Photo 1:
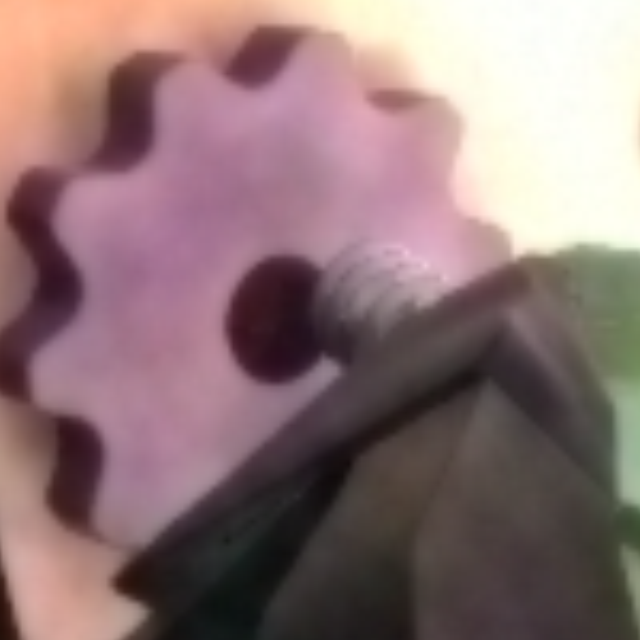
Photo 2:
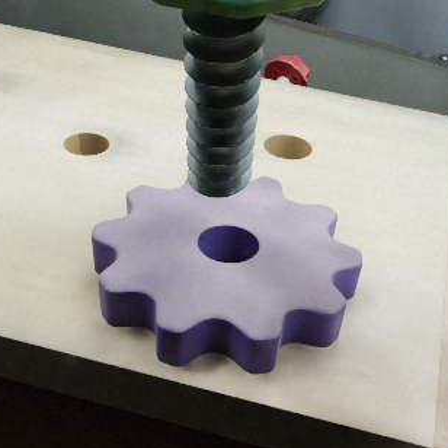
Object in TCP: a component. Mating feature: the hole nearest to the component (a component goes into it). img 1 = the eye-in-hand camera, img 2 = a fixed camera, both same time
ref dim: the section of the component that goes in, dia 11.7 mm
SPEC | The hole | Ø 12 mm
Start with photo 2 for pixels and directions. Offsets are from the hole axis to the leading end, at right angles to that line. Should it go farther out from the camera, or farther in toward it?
Farther in toward the camera, 2.4 mm.
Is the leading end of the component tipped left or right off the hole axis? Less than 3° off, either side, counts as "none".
none
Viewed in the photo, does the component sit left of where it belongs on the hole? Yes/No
Yes
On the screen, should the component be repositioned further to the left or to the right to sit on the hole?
It should be repositioned further to the right.
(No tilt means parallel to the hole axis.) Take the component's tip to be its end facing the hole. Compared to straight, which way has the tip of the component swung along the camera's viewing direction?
Away from the camera
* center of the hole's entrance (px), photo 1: [282, 319]
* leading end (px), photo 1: [365, 295]
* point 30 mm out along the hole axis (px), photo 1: [483, 371]
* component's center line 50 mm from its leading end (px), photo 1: [599, 493]
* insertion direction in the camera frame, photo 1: [-0.46, -0.19, 0.87]
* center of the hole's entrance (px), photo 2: [228, 243]
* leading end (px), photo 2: [216, 179]
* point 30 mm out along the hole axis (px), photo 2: [240, 92]
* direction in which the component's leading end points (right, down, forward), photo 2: [-0.08, 0.45, 0.89]
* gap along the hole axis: 12.3 mm
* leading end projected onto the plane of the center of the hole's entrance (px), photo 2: [213, 234]
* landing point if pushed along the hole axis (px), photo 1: [288, 278]
